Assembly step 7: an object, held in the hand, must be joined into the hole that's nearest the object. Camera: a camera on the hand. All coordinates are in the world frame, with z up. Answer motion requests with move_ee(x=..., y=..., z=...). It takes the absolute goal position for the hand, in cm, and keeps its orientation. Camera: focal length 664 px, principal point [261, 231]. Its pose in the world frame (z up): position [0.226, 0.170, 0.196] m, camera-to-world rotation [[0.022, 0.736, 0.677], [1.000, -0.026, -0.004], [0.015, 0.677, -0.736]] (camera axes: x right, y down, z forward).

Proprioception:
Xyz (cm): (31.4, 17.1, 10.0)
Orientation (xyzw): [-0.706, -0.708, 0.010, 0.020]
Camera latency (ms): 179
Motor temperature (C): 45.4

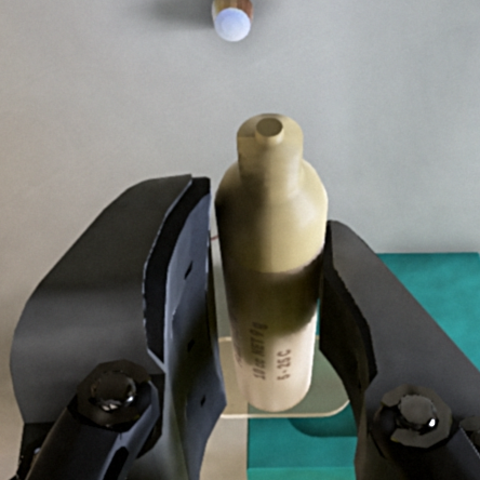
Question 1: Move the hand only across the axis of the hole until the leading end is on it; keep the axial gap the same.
move_ee(x=31.4, y=19.5, z=9.8)
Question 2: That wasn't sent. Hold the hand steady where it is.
move_ee(x=31.4, y=17.1, z=10.0)
